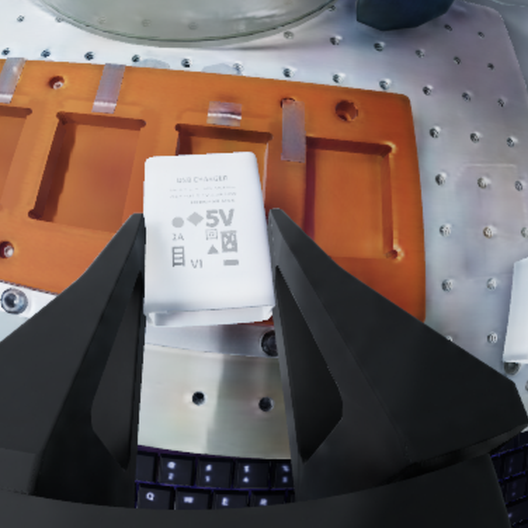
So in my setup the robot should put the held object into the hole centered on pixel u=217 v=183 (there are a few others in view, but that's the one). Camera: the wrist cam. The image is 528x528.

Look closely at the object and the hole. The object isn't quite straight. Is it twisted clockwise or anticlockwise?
anticlockwise
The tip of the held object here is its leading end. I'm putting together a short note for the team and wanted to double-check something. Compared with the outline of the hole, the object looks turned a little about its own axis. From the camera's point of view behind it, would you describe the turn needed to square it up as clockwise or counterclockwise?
Clockwise
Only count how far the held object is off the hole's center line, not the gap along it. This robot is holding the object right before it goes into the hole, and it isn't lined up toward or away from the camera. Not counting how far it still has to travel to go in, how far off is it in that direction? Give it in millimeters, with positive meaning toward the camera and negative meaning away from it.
+29.2 mm
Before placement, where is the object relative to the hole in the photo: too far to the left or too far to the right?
It's too far to the left.
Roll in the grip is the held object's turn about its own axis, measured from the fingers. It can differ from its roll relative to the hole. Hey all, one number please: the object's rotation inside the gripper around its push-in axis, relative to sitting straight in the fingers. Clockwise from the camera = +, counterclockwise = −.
-2°
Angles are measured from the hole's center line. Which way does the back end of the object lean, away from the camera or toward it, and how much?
Away from the camera, 8 degrees.
